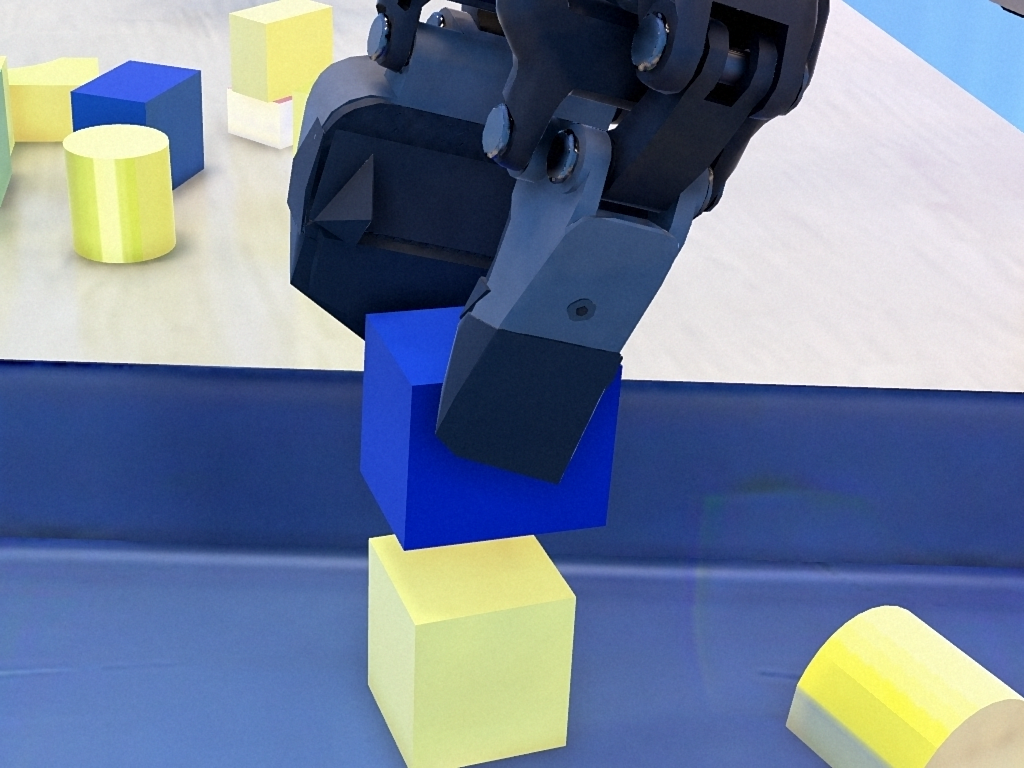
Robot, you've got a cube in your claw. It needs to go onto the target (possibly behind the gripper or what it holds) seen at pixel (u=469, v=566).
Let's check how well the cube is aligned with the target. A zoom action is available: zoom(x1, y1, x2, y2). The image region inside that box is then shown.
zoom(280, 380, 630, 730)
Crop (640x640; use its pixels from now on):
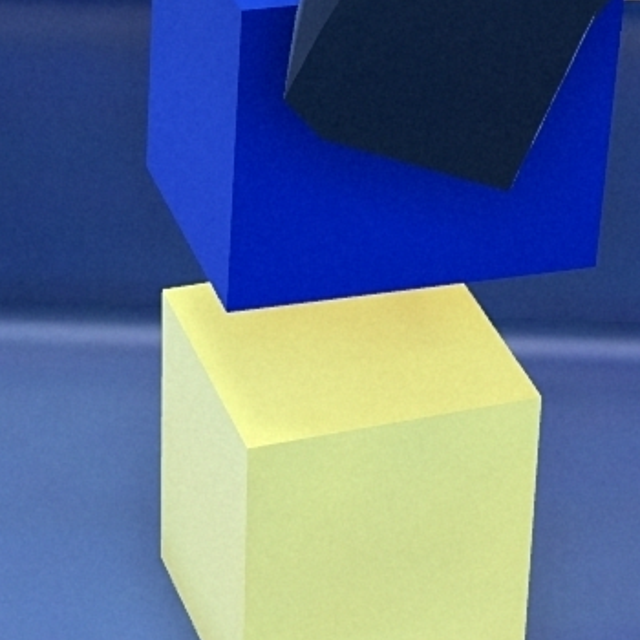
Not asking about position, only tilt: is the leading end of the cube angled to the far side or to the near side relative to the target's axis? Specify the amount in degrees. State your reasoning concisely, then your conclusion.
Leading end at [367, 215]
10 mm back along its center line: [373, 121]
If it were straight, that would be at [370, 122]
The difference has a component of 0.4 px to the far side
At about 5.22 px/mm, that's 0.4 / 5.22 = 0.1 mm
Its tail end leans asin(0.1 / 10) = 1° that way, so its leading end points to the near side
Final answer: near side, 1°
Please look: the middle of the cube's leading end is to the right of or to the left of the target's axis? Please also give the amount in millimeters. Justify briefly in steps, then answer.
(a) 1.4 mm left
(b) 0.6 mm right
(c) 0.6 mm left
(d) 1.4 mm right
Leading end at [367, 215], target at [347, 341]
Gap along the axis ≈ 10.4 mm
Pushed straight on, it lands at [363, 309]
Its miss has a component of 15.1 px right
Scale that way ≈ 10.6 px/mm
Offset = 15.1 / 10.6 = 1.4 mm
Final answer: d
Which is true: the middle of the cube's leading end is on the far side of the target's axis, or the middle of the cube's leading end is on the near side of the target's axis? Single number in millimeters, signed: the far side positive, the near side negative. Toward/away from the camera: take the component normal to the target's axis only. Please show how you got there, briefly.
Leading end at [367, 215], target at [347, 341]
Gap along the axis ≈ 10.4 mm
Pushed straight on, it lands at [363, 309]
Its miss has a component of 32.2 px to the far side
Scale that way ≈ 5.69 px/mm
Offset = 32.2 / 5.69 = 5.7 mm
Final answer: 5.7
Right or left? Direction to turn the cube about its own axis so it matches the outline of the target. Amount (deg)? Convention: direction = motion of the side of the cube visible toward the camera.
right, 1°
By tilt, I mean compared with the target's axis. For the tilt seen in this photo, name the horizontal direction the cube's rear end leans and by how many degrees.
Right, 2°
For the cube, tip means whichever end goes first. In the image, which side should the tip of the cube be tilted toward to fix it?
Right
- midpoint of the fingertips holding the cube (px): [334, 67]
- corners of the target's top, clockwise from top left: [159, 289], [438, 245], [543, 396], [246, 447]
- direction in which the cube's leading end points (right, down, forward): [-0.07, 0.89, 0.44]
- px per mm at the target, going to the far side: 5.8
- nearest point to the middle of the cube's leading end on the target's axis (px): [350, 246]
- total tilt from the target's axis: 2°
